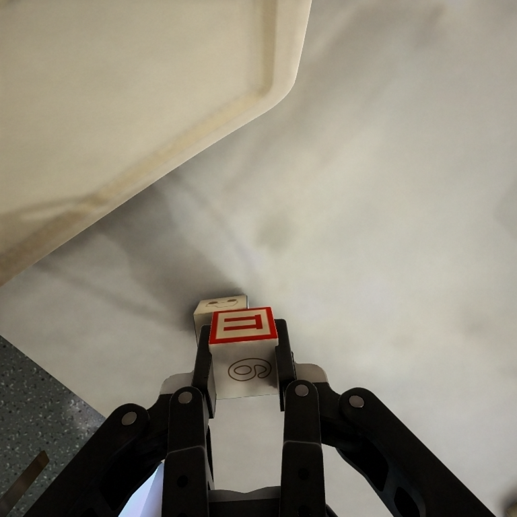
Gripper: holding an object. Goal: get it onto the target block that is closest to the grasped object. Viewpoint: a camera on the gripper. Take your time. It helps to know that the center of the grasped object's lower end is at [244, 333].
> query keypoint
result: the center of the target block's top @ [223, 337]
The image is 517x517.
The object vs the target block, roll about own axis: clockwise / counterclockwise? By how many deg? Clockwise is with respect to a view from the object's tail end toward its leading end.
clockwise, 3°

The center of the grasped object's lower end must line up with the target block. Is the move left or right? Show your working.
Leading end at [244, 333], target block at [223, 337]
Gap along the axis ≈ 6.0 mm
Pushed straight on, it lands at [244, 330]
Its miss has a component of 19.9 px right
Scale that way ≈ 1.84 px/mm
Offset = 19.9 / 1.84 = 10.8 mm
Final answer: left

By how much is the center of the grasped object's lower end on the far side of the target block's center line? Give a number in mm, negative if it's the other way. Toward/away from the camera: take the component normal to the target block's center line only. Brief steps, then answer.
Leading end at [244, 333], target block at [223, 337]
Gap along the axis ≈ 6.0 mm
Pushed straight on, it lands at [244, 330]
Its miss has a component of 9.3 px towards the camera
Scale that way ≈ 1.77 px/mm
Offset = 9.3 / 1.77 = 5.3 mm
Final answer: -5.3

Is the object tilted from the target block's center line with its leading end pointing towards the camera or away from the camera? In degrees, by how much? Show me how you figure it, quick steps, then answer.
If it were straight, the object would be seen about 20° from end-on
It's seen about 31° from end-on
Its tail end leans 31 - 20 = 11° away from the camera, so its leading end points towards the camera
Final answer: towards, 11°

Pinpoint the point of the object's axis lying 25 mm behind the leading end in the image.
[245, 363]

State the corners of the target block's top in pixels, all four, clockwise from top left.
[191, 314], [247, 307], [254, 360], [199, 367]

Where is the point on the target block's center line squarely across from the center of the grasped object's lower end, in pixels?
[222, 341]
